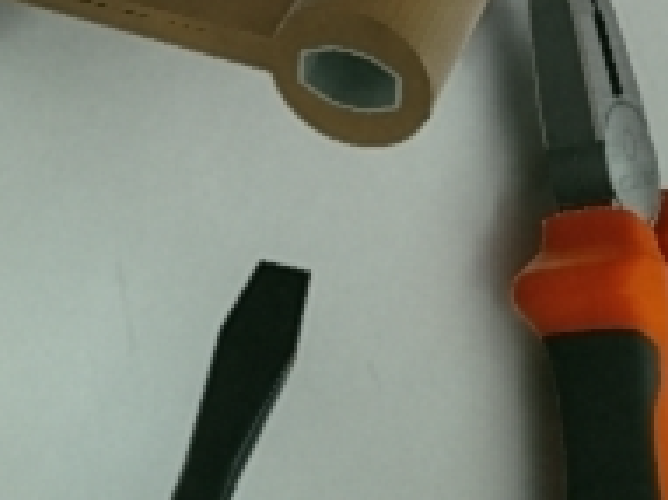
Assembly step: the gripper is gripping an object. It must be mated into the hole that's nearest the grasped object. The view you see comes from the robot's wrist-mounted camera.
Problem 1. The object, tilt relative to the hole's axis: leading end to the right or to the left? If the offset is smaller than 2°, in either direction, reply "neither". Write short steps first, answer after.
Leading end at (285,268)
20 mm back along its center line: (218,451)
If it were straight, that would be at (193,437)
The difference has a component of 28.8 px to the right
At about 12.6 px/mm, that's 28.8 / 12.6 = 2.3 mm
Its back end leans asin(2.3 / 20) = 7° that way, so its leading end points to the left
So: Left
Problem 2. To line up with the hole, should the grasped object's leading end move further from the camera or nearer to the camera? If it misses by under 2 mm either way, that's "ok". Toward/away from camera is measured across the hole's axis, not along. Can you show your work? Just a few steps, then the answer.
Leading end at (285,268), hole at (349,79)
Gap along the axis ≈ 14.5 mm
Pushed straight in, it lands at (340,165)
Its miss has a component of 79.1 px further from the camera
Scale that way ≈ 7.65 px/mm
Offset = 79.1 / 7.65 = 10.3 mm
So: Nearer
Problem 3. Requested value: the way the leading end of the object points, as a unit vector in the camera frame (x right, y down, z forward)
[0.28, -0.59, 0.75]
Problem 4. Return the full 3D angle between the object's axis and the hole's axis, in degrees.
7°
